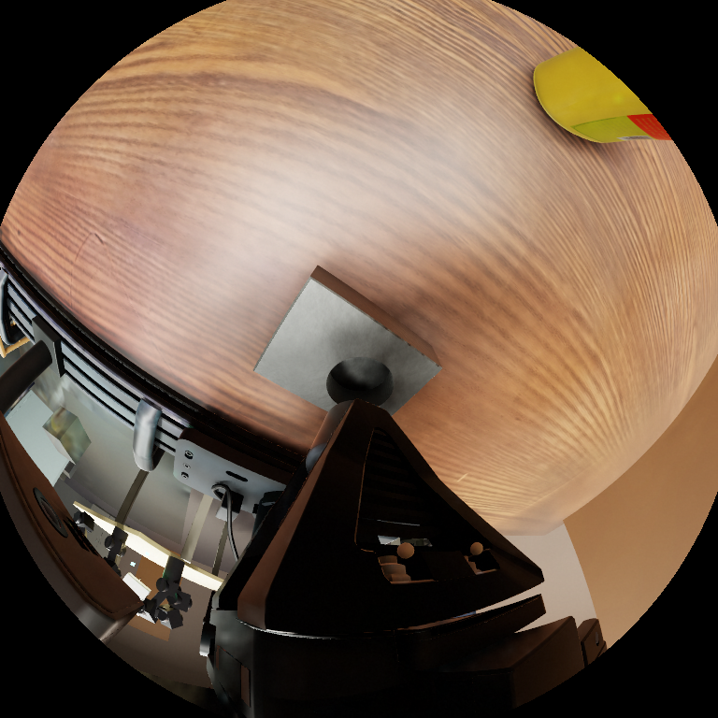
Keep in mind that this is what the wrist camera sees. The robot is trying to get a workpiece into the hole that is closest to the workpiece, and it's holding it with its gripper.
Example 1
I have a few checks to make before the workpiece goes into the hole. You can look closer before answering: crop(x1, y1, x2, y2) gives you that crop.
crop(270, 310, 440, 480)
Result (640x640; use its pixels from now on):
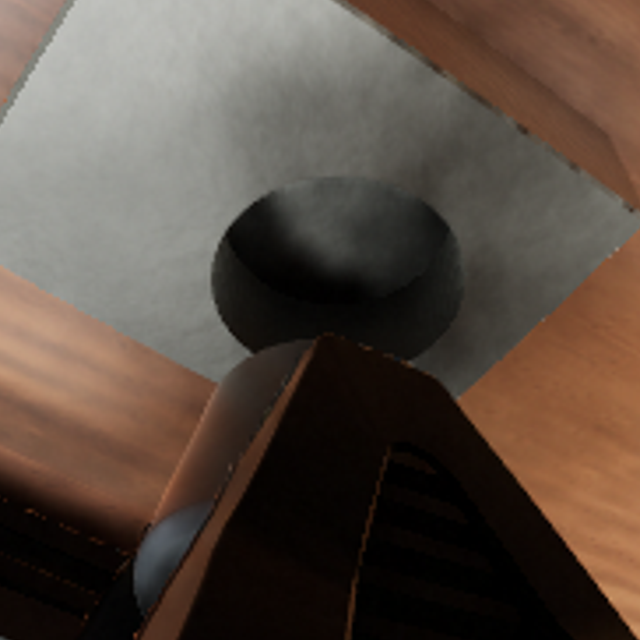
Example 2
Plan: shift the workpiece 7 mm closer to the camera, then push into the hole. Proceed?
Not yet. Tilt the workpiece's tail end 12° right and 8° farther from the camera, pivoting on its leading end. Then make that move, and slide it straight in.
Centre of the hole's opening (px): (338, 285)
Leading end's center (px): (338, 456)
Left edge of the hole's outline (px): (211, 288)
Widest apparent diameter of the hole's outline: 255 px
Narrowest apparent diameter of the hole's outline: 202 px
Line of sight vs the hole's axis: 38°
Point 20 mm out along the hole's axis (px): (341, 394)
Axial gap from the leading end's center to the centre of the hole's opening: 23 mm
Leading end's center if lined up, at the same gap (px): (341, 415)
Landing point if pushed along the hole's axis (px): (335, 326)
